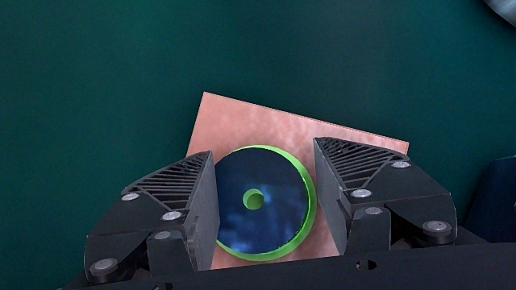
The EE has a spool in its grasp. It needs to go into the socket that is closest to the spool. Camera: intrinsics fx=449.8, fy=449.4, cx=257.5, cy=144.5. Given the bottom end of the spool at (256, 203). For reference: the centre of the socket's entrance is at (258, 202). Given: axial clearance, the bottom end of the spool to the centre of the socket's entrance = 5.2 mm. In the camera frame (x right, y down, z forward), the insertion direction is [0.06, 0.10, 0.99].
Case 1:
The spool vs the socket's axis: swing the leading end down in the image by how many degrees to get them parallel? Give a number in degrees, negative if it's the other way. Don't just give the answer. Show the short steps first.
Leading end at (256, 203)
10 mm back along its center line: (254, 200)
If it were straight, that would be at (254, 203)
The difference has a component of 3.4 px up in the image
At about 2.59 px/mm, that's 3.4 / 2.59 = 1.3 mm
Its back end leans asin(1.3 / 10) = 7° that way, so its leading end points down in the image
Answer: -7
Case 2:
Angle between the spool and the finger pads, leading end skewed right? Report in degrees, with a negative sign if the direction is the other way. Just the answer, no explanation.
2
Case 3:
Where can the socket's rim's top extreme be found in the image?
(258, 151)
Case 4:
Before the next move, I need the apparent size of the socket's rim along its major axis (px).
103 px
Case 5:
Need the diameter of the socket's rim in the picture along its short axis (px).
101 px
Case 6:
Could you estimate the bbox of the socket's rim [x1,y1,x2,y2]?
[208, 151, 309, 254]
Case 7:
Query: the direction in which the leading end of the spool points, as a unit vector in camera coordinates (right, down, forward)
[0.08, 0.23, 0.97]
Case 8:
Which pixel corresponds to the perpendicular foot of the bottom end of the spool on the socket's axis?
(258, 202)
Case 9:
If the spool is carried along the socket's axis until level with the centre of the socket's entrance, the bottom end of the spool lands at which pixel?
(257, 202)
